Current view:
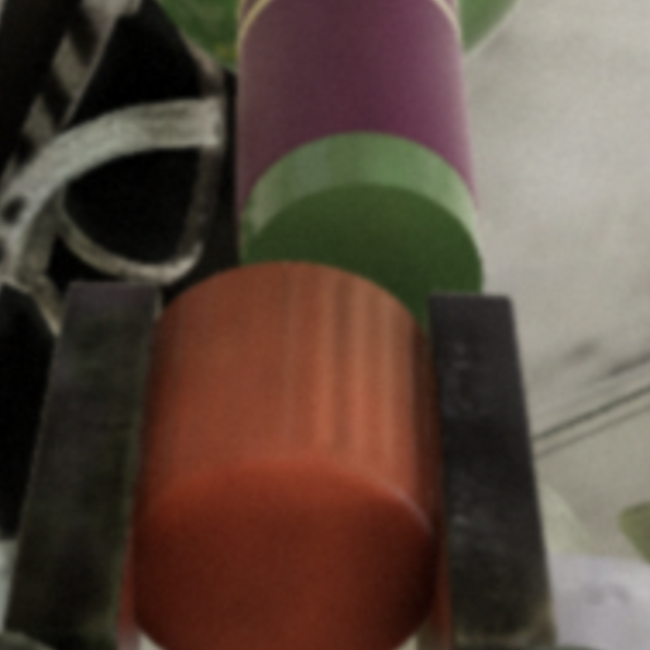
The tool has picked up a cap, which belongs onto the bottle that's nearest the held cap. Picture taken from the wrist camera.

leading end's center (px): [286, 378]
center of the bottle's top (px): [361, 284]
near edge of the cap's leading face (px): [281, 259]
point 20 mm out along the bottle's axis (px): [370, 445]
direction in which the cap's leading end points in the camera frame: [-0.03, -0.51, 0.86]
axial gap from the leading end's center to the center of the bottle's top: 10.2 mm
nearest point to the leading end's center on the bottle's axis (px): [366, 363]
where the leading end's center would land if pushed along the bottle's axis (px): [286, 300]
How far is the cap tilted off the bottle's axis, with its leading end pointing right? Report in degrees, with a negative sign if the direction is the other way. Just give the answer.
1.3
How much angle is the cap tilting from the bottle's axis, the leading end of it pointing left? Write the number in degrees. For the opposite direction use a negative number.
-1.3
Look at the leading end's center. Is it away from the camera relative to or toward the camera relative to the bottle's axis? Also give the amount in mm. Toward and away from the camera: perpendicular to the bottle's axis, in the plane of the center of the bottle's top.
1.3 mm away
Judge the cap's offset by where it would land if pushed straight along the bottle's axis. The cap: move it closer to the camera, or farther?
Closer
